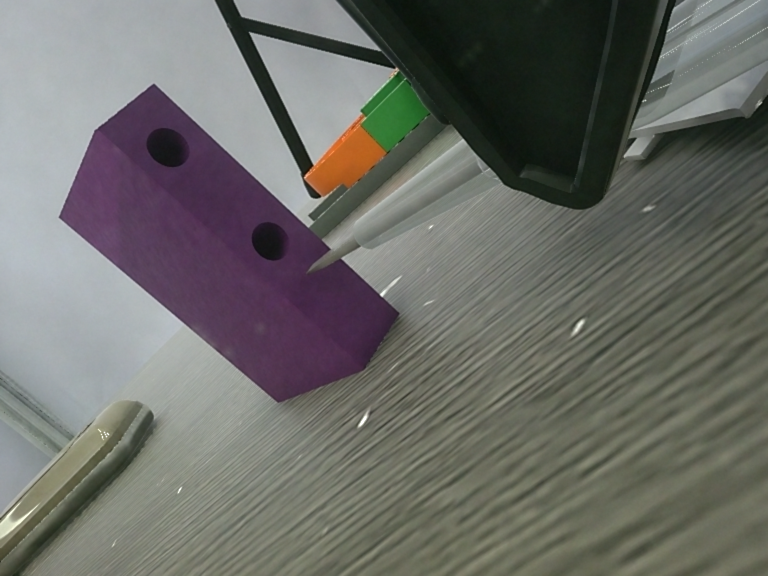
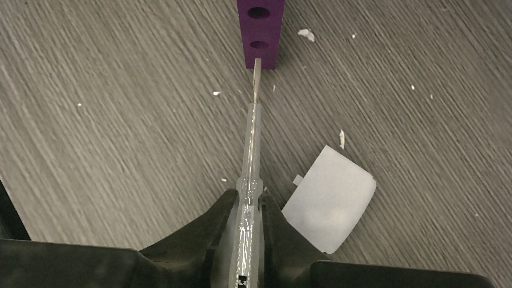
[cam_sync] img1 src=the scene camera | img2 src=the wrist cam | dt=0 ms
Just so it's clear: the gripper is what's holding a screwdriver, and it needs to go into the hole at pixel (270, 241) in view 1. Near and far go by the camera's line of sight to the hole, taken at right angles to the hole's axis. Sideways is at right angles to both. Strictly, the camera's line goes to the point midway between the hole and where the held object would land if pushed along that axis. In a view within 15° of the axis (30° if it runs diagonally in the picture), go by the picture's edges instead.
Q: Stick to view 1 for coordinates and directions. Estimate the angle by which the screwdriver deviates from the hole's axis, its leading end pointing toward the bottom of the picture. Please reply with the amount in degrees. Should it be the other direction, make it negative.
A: -1
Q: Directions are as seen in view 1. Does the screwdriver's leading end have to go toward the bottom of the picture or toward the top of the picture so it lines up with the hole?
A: Up
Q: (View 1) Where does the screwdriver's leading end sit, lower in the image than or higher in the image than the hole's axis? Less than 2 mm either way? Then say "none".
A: Lower
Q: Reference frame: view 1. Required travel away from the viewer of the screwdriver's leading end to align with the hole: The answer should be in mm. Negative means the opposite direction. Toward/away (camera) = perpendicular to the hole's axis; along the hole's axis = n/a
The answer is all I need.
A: -1.6
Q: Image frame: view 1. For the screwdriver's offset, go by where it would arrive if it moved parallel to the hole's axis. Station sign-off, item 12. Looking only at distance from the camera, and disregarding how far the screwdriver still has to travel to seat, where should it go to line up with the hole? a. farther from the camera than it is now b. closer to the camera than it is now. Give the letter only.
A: b
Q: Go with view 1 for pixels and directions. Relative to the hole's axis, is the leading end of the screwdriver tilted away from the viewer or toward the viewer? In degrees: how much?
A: 1° away
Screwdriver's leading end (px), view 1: (310, 269)
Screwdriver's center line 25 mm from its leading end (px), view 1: (372, 230)
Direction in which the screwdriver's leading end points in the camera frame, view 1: [-0.53, 0.26, 0.80]
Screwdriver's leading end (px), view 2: (258, 58)
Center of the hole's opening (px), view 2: (259, 44)
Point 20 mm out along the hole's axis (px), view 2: (257, 87)
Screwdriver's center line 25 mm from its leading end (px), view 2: (255, 108)
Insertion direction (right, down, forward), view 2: [0.04, -0.99, 0.09]
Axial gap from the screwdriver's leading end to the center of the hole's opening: 2.7 mm
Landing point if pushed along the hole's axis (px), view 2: (258, 53)
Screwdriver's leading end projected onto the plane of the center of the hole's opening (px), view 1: (304, 273)
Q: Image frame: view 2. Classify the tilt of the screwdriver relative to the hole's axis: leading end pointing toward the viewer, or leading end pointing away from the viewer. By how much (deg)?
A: 1° toward
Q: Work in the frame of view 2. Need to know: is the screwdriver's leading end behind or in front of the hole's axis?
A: Behind
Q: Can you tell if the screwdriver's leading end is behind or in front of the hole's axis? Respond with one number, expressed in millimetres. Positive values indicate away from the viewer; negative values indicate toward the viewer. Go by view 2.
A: 9.8
